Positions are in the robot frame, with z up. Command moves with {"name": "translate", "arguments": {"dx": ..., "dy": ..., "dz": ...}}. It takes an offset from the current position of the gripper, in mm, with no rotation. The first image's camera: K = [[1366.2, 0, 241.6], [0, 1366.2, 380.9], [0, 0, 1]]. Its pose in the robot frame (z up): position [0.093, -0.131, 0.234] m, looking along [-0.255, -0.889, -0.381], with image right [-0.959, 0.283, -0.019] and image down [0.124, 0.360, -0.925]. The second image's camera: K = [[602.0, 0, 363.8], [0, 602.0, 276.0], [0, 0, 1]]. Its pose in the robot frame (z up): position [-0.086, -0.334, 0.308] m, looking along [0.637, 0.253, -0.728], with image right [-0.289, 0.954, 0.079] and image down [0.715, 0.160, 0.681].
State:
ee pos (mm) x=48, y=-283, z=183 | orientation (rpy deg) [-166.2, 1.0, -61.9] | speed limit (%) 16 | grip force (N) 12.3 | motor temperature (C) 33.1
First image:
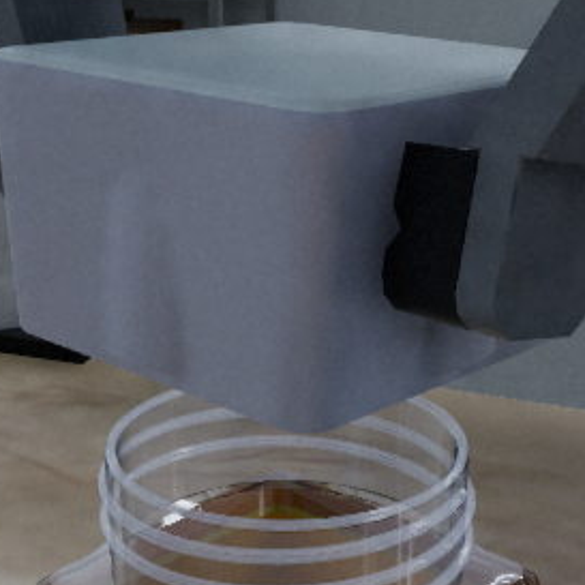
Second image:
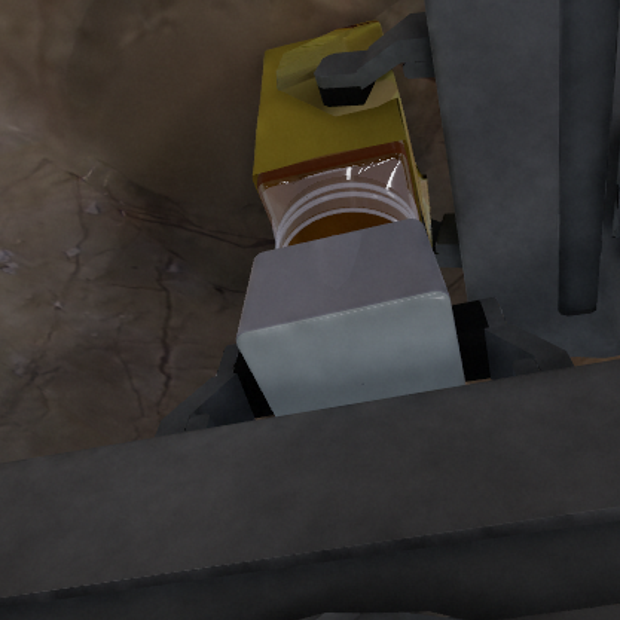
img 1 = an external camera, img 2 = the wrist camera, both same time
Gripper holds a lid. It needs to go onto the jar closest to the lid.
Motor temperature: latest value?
33.1 C
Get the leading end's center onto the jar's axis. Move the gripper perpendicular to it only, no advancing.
{"name": "translate", "arguments": {"dx": 1, "dy": 0, "dz": 0}}
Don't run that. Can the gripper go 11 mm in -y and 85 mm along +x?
{"name": "translate", "arguments": {"dx": 85, "dy": -11, "dz": 0}}
